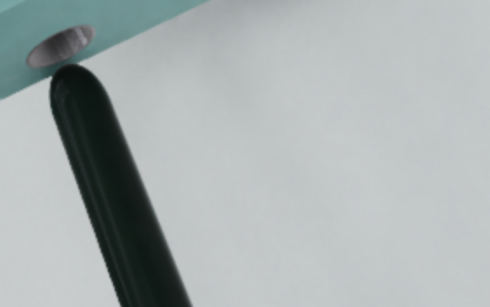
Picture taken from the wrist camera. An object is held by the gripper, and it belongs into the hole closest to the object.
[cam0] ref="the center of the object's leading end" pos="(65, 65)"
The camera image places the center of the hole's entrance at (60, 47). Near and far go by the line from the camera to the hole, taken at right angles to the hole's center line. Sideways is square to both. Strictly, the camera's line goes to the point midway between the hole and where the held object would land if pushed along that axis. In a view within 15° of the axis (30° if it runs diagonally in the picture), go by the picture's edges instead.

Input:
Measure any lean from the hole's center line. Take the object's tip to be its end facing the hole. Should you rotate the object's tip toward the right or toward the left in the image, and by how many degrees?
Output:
Toward the left, 8°

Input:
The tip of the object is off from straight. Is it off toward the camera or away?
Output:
away

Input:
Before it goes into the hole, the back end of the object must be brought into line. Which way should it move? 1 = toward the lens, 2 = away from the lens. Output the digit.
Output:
2

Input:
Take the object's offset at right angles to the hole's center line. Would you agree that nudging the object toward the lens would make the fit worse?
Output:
No

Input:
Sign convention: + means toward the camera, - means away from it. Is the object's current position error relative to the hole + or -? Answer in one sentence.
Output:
The error is -.
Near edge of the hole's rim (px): (54, 35)
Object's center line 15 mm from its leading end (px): (105, 172)
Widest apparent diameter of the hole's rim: 70 px
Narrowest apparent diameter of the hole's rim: 26 px

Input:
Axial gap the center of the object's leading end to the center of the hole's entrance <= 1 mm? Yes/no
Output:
Yes
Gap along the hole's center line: 0.6 mm
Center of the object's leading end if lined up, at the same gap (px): (63, 51)
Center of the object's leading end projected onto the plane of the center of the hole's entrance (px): (63, 61)
